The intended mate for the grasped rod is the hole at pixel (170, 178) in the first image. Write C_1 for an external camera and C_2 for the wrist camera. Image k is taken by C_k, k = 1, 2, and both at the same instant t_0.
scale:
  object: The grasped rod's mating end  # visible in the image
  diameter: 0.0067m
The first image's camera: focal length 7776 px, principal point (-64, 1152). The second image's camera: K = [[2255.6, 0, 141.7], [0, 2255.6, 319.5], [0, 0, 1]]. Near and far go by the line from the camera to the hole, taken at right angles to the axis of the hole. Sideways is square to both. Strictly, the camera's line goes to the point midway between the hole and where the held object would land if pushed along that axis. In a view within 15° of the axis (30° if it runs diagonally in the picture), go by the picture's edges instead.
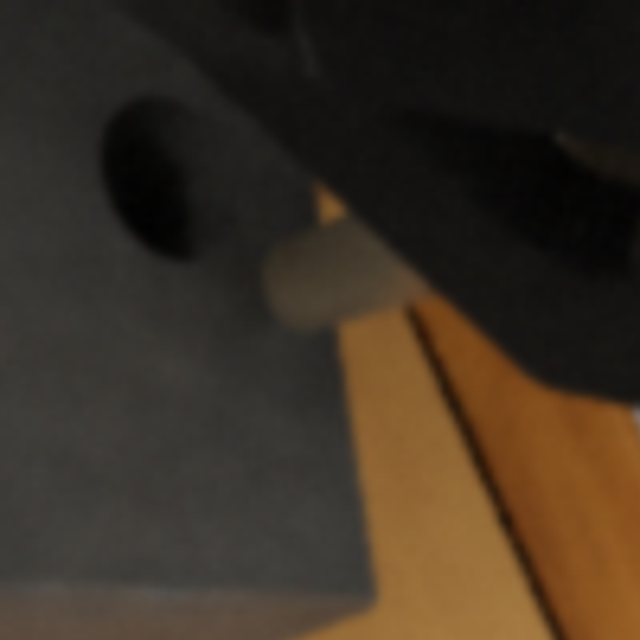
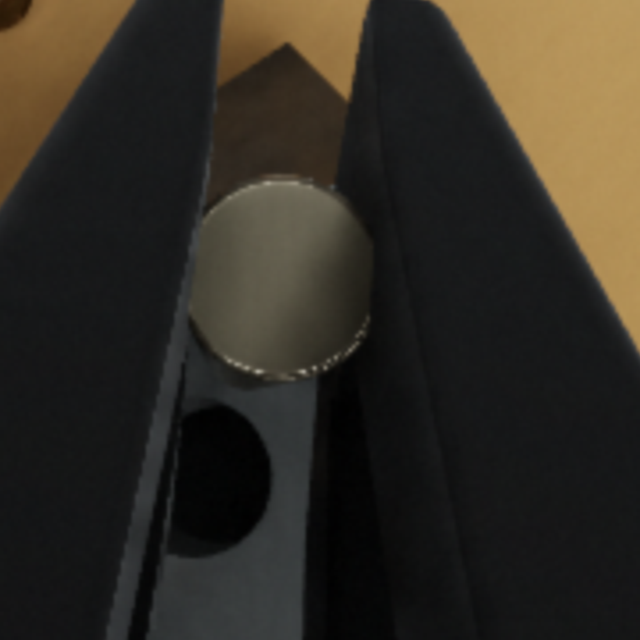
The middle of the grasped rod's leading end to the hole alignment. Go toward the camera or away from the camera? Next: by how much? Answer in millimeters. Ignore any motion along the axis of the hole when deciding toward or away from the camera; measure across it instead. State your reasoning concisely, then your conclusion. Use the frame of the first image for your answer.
Leading end at (298, 285), hole at (170, 178)
Gap along the axis ≈ 3.6 mm
Pushed straight in, it lands at (255, 305)
Its miss has a component of 22.9 px away from the camera
Scale that way ≈ 13.84 px/mm
Offset = 22.9 / 13.84 = 1.7 mm
=> toward, 1.7 mm
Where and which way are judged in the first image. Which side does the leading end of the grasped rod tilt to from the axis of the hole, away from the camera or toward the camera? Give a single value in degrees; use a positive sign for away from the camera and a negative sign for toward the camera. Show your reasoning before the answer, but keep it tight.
If it were straight, the grasped rod would be seen about 44° from end-on
It's seen about 41° from end-on
Its tail end leans 44 - 41 = 3° toward the camera, so its leading end points away from the camera
=> 3
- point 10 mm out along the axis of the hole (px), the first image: (292, 118)
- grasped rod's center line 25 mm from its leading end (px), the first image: (610, 175)
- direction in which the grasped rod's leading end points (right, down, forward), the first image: [-0.58, 0.13, 0.80]
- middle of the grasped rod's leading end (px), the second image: (247, 344)
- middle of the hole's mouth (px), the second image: (191, 476)
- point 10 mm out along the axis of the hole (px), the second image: (176, 478)
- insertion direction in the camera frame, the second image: [0.10, 0.06, 0.99]
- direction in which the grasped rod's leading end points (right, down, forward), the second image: [0.02, 0.07, 1.00]
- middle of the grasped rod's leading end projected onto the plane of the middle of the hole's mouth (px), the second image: (251, 347)
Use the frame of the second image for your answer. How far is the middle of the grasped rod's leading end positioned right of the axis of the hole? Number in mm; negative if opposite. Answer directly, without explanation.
3.4
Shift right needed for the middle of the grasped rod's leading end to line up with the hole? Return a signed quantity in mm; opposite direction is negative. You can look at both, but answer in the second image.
-3.4
